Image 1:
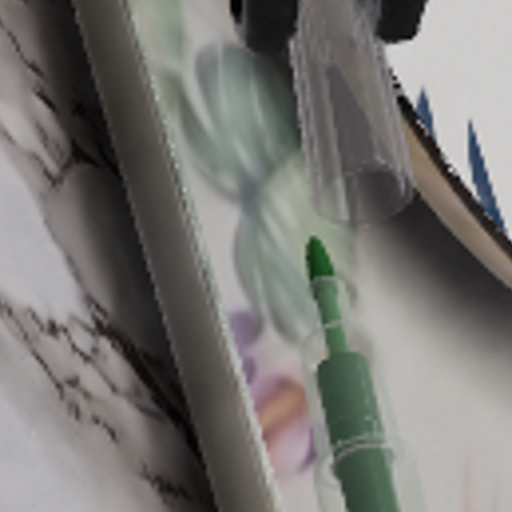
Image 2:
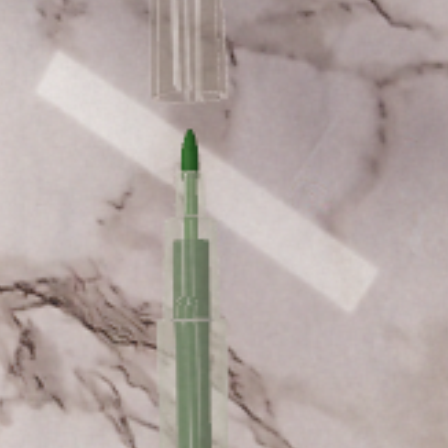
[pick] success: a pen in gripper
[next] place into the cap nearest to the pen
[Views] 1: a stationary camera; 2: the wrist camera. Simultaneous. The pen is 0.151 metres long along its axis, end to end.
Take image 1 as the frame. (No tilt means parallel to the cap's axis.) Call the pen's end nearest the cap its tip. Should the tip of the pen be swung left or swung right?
It should be swung right.
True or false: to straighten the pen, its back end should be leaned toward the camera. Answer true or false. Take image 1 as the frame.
false
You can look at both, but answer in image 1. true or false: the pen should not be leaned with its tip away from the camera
true
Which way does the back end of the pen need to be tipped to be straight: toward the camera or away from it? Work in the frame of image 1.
The back end needs to be tipped away from the camera.
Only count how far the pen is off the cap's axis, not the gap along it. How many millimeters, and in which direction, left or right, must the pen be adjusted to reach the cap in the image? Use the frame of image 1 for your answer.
5.6 mm, right
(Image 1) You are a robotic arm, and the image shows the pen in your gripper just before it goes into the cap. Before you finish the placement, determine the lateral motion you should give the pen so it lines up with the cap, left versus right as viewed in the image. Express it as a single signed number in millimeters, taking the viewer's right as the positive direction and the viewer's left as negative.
+5.6 mm
